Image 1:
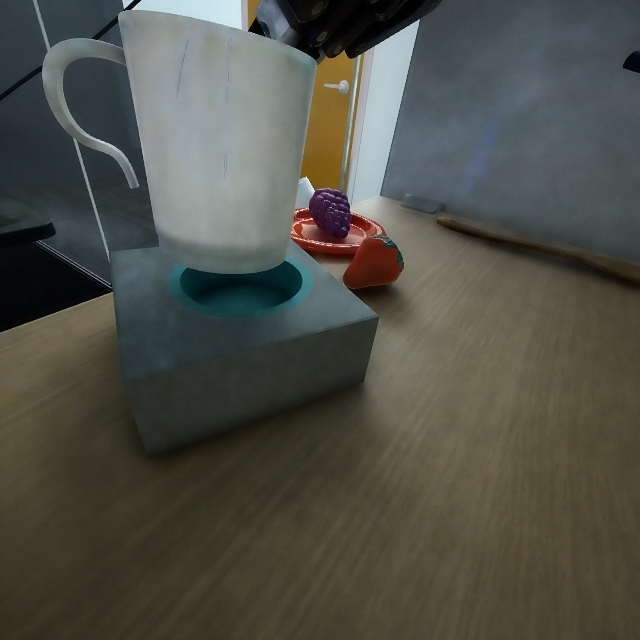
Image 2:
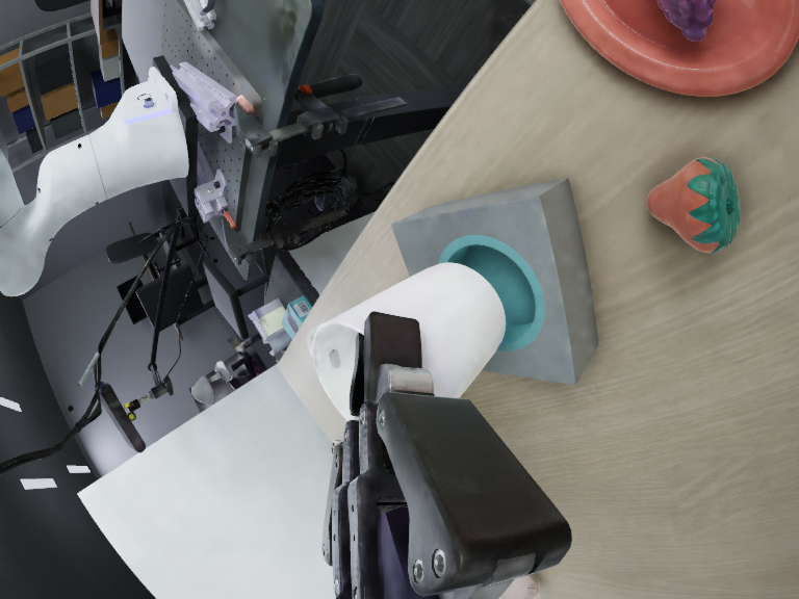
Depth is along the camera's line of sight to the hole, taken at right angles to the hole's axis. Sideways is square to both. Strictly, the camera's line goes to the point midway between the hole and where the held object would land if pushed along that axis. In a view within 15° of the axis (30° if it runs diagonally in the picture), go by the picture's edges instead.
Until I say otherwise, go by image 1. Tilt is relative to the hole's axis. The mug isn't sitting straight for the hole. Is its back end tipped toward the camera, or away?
Away

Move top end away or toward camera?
toward

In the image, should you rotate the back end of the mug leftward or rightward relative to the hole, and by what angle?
Leftward, 4°

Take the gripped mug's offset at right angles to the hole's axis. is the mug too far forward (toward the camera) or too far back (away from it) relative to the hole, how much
too far forward, 3.4 mm

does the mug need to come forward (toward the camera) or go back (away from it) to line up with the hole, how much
back, 3.4 mm

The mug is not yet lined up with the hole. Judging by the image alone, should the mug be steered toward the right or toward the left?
Toward the right

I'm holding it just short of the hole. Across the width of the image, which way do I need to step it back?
To the right.
